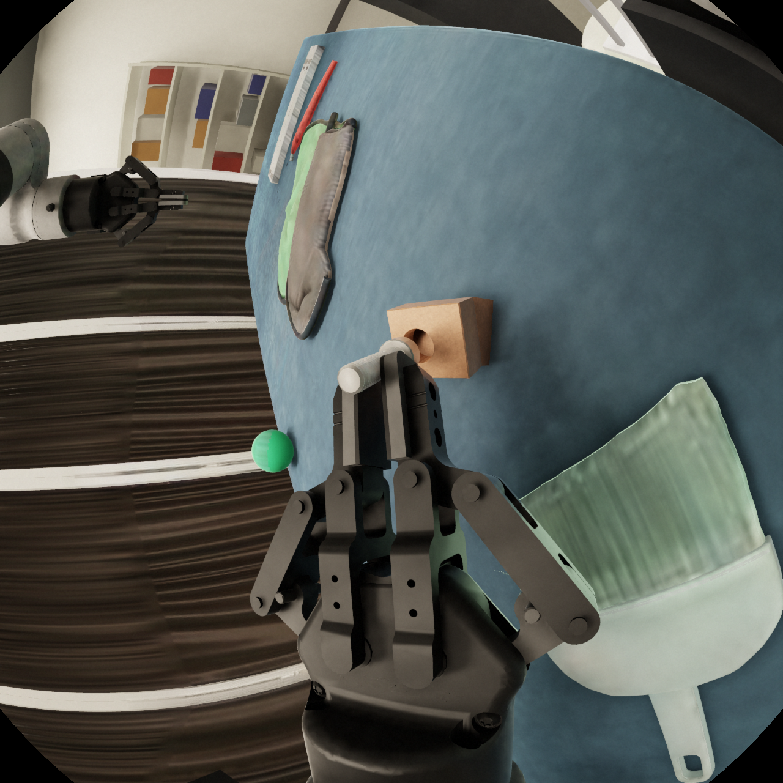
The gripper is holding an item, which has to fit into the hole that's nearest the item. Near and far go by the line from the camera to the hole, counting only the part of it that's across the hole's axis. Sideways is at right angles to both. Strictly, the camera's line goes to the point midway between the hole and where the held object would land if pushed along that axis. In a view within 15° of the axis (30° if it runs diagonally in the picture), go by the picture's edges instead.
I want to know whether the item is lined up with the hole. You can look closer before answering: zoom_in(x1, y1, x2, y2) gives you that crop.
zoom_in(300, 270, 460, 430)
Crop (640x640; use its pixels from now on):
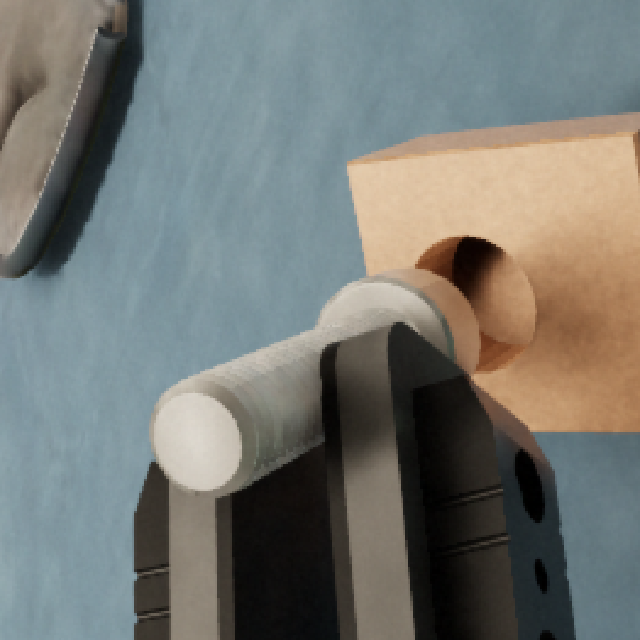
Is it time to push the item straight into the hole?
Not yet. Swing the item's tail end 12.9 degrees to the far side, pivoting on its leading end. Shift the item 0.6 mm to the far side. Then push it straight in.
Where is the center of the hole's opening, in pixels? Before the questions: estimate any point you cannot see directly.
[470, 305]
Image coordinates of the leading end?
[413, 338]
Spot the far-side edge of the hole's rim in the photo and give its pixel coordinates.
[419, 334]
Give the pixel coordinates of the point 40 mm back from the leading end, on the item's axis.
[251, 415]
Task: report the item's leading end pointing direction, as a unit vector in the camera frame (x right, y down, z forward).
[0.37, -0.26, 0.89]
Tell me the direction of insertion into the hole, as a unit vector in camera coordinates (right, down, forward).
[0.52, -0.37, 0.77]
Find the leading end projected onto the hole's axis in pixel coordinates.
[410, 340]
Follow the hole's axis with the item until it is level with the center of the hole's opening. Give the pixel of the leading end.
[474, 302]
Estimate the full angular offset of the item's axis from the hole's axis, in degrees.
13.1 degrees
